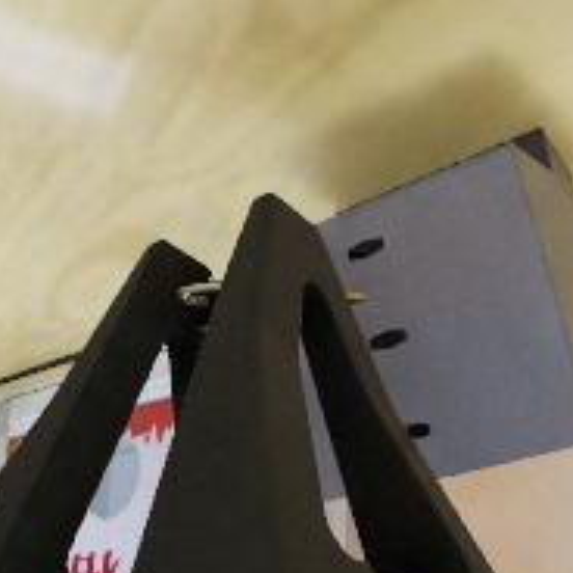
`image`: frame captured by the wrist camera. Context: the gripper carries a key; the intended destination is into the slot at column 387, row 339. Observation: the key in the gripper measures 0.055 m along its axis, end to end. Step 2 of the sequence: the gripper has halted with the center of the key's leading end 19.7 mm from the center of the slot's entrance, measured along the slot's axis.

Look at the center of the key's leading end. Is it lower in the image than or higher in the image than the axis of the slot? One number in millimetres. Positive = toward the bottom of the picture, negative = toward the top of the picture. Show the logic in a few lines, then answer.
Leading end at (360, 299), slot at (387, 339)
Gap along the axis ≈ 19.7 mm
Pushed straight in, it lands at (402, 303)
Its miss has a component of 37.3 px toward the top of the picture
Scale that way ≈ 4.33 px/mm
Offset = 37.3 / 4.33 = 8.6 mm
Final answer: -8.6
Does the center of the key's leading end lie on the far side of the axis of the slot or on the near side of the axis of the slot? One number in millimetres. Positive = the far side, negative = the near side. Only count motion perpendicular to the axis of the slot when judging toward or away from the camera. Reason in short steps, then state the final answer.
Leading end at (360, 299), slot at (387, 339)
Gap along the axis ≈ 19.7 mm
Pushed straight in, it lands at (402, 303)
Its miss has a component of 12.7 px to the near side
Scale that way ≈ 3.85 px/mm
Offset = 12.7 / 3.85 = 3.3 mm
Final answer: -3.3
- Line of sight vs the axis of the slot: 27°
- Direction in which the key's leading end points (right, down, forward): [0.57, 0.03, 0.82]
